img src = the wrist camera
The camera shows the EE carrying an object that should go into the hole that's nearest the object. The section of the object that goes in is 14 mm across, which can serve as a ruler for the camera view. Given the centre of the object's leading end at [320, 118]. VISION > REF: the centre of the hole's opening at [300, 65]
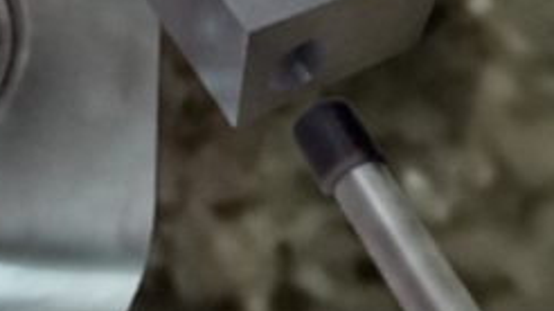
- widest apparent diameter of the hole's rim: 73 px
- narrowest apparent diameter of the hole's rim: 34 px
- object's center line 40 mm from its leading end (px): [418, 279]
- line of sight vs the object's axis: 57°
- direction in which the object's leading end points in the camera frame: [-0.46, -0.69, 0.55]
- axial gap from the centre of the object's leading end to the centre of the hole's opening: 9 mm
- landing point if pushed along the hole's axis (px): [297, 87]
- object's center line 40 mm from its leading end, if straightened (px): [439, 276]

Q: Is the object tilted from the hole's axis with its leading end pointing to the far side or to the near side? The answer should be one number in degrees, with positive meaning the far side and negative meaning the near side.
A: +11

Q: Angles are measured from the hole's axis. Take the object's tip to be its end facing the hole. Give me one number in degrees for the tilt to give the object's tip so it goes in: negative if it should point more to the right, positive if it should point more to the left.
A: +5°

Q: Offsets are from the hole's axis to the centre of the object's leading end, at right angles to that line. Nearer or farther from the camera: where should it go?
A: nearer

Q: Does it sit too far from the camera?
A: Yes.
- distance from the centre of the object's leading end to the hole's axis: 8 mm
